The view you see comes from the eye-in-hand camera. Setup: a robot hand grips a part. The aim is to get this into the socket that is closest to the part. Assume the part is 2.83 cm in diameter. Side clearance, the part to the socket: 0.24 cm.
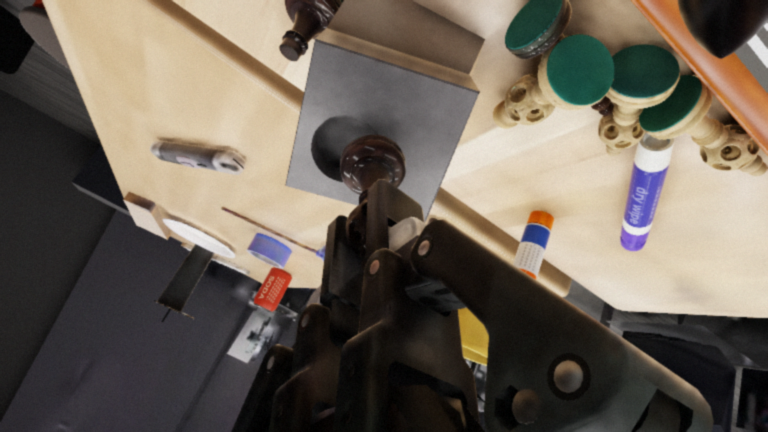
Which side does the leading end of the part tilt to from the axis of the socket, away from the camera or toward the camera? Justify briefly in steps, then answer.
If it were straight, the part would be seen about 24° from end-on
It's seen about 34° from end-on
Its rear end leans 34 - 24 = 10° away from the camera, so its leading end points toward the camera
=> toward

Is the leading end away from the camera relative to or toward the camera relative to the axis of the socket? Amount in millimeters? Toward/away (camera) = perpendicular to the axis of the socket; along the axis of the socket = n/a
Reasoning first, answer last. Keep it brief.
Leading end at [372, 161], socket at [346, 150]
Gap along the axis ≈ 12.8 mm
Pushed straight in, it lands at [374, 150]
Its miss has a component of 5.8 px toward the camera
Scale that way ≈ 2.01 px/mm
Offset = 5.8 / 2.01 = 2.9 mm
=> toward, 2.9 mm

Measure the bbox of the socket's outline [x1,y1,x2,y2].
[311, 115, 382, 182]

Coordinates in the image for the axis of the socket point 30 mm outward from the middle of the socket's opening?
[338, 179]

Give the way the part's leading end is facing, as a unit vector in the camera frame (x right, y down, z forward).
[-0.04, -0.65, 0.76]
